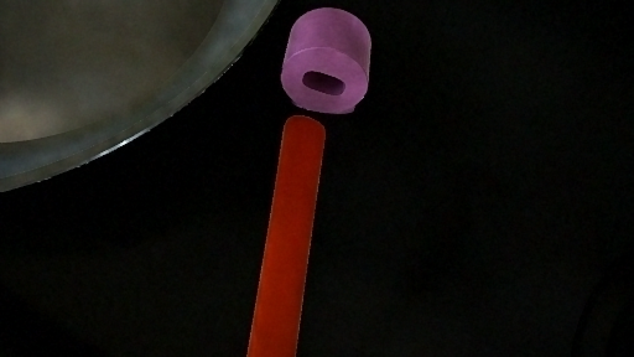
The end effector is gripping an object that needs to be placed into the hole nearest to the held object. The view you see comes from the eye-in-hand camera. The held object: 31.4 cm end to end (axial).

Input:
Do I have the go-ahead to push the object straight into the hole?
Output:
Not yet. Shift the object 4.5 mm right and 6.9 mm to the near side. Then guide it straight in.
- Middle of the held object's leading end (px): (306, 119)
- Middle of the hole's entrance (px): (323, 83)
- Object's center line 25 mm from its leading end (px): (298, 172)
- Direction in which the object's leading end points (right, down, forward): [0.10, -0.85, 0.52]
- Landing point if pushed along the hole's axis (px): (310, 93)
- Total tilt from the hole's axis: 1°
